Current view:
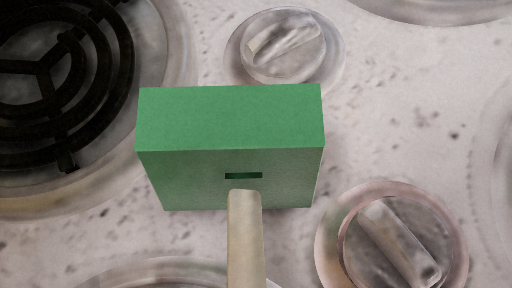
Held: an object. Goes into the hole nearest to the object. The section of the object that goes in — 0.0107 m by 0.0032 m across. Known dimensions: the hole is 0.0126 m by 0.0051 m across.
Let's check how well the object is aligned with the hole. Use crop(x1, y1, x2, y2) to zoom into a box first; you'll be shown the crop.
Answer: crop(160, 118, 330, 288)
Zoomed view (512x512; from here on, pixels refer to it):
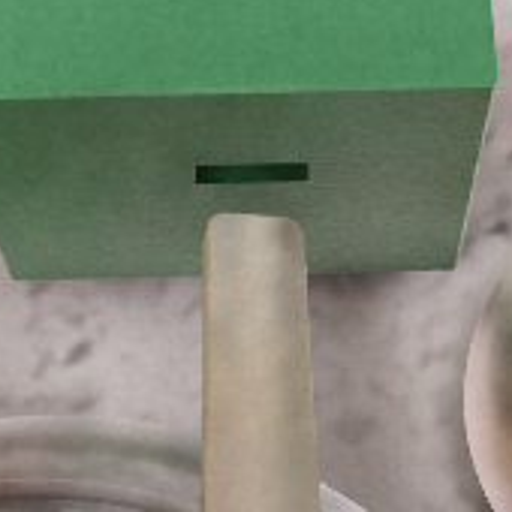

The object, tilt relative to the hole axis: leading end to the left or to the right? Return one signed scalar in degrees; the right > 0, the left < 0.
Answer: 1

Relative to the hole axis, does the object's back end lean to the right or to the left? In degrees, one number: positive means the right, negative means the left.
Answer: -1

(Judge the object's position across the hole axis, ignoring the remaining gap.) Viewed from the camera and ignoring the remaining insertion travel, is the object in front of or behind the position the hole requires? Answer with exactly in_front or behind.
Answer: in_front

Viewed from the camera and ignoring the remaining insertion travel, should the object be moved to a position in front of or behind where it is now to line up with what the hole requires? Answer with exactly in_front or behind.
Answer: behind

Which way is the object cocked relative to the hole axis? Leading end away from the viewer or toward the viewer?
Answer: away

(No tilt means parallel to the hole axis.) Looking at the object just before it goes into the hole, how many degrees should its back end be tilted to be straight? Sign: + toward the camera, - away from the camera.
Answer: -5°

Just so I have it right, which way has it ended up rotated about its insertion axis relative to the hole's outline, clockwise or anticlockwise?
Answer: Clockwise

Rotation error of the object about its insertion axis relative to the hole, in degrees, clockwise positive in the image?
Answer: +10

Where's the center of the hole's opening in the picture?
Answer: [250, 173]

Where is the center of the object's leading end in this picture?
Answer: [253, 221]

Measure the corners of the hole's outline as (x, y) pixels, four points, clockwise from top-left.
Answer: [191, 165], [308, 162], [308, 181], [195, 184]

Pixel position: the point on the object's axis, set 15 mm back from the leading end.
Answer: [253, 353]

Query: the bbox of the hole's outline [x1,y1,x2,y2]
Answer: [191, 162, 308, 184]

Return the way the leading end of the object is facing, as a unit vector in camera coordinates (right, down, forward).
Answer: [-0.01, -0.85, 0.52]

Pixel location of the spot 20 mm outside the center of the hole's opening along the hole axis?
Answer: [252, 349]

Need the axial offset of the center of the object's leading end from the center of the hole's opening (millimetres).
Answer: 6.6

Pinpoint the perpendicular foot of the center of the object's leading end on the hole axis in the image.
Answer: [251, 229]

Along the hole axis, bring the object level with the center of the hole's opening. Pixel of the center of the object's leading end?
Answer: [253, 164]
